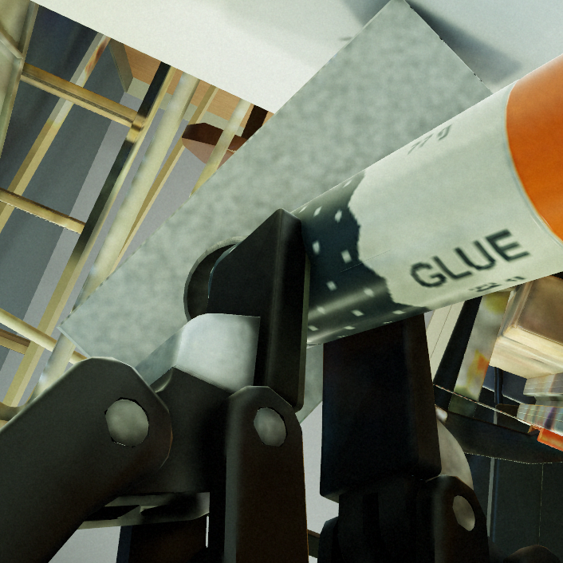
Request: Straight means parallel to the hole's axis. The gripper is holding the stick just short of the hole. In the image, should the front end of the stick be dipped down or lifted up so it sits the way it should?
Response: up

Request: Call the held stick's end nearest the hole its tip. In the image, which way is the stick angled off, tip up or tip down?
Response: Tip down

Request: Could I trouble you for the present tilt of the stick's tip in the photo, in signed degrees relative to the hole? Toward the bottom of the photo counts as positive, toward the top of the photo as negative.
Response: +15°

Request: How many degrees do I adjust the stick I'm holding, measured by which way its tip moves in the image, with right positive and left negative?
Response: 29°

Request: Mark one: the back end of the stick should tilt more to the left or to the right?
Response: left

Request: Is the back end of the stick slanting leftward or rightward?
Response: It slants rightward.

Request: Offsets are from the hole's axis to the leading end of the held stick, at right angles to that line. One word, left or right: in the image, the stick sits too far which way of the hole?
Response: right
